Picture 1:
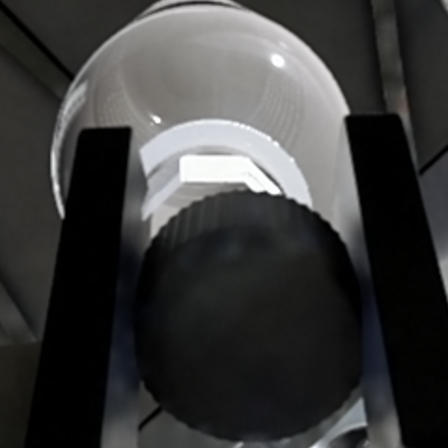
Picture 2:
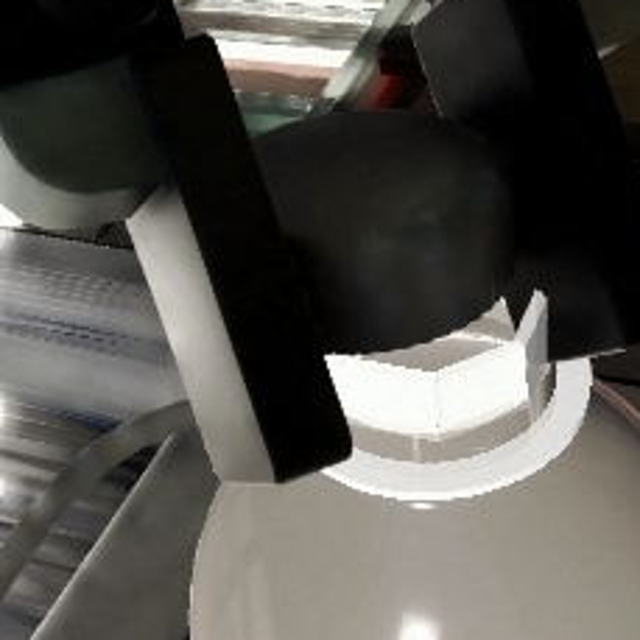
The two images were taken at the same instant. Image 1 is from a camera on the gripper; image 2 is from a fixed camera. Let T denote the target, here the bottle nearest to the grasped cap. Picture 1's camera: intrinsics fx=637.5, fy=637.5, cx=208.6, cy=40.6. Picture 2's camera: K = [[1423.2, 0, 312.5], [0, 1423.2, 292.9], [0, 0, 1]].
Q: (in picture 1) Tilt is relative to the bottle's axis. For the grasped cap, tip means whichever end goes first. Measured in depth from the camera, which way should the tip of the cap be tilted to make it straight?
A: Away from the camera

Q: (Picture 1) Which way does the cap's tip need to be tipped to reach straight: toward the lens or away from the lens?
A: Away from the lens, by 5°.

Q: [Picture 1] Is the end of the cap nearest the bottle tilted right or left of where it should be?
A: right

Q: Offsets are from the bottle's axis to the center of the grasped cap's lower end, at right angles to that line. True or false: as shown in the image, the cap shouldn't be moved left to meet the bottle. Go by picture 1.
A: False

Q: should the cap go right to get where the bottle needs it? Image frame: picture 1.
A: no

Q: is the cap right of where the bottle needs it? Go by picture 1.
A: yes

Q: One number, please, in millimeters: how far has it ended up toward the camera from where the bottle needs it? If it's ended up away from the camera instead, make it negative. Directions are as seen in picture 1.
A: -5 mm

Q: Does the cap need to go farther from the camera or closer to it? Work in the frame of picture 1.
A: Closer to the camera, by 5 mm.

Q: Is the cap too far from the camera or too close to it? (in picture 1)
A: Too far from the camera, by 5 mm.
